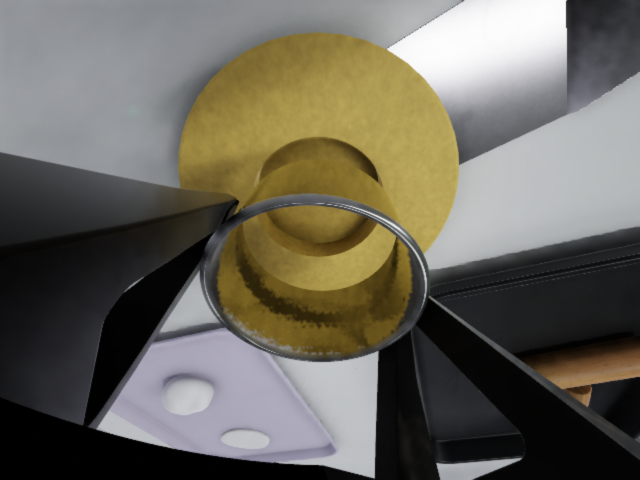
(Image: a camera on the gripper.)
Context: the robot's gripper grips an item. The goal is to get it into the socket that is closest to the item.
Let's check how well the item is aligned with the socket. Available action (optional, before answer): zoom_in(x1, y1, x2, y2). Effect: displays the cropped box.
zoom_in(190, 20, 480, 310)
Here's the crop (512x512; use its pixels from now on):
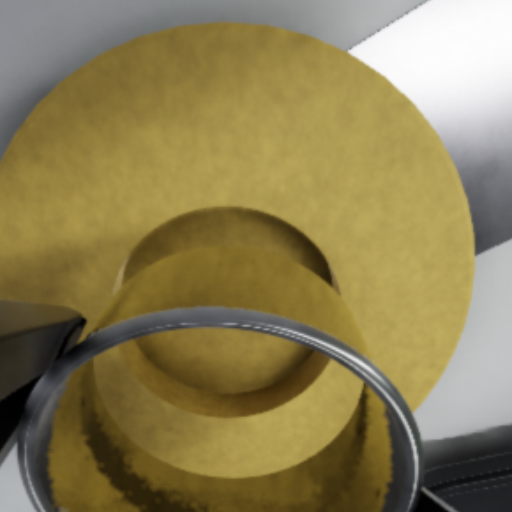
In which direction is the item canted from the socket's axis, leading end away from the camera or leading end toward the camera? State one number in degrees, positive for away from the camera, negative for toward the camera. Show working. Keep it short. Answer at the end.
If it were straight, the item would be seen about 33° from end-on
It's seen about 34° from end-on
Its tail end leans 34 - 33 = 1° away from the camera, so its leading end points toward the camera
Answer: -1
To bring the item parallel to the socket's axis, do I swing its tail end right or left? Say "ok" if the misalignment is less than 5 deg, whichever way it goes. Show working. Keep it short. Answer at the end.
Leading end at (227, 382)
30 mm back along its center line: (219, 471)
If it were straight, that would be at (225, 471)
The difference has a component of 6.3 px left
At about 5.39 px/mm, that's 6.3 / 5.39 = 1.2 mm
Its tail end leans asin(1.2 / 30) = 2° that way, so its leading end points right
Answer: ok
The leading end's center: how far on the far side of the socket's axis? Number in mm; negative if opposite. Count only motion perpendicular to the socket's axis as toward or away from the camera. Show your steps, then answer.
Leading end at (227, 382), socket at (226, 327)
Gap along the axis ≈ 27.6 mm
Pushed straight in, it lands at (228, 330)
Its miss has a component of 3.0 px away from the camera
Scale that way ≈ 3.1 px/mm
Offset = 3.0 / 3.1 = 1.0 mm
Answer: 1.0
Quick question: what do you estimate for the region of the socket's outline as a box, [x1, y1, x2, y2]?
[110, 207, 342, 417]
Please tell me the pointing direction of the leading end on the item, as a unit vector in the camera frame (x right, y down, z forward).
[0.05, -0.57, 0.82]
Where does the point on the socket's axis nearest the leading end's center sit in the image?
(225, 378)
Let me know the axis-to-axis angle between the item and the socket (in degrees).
2
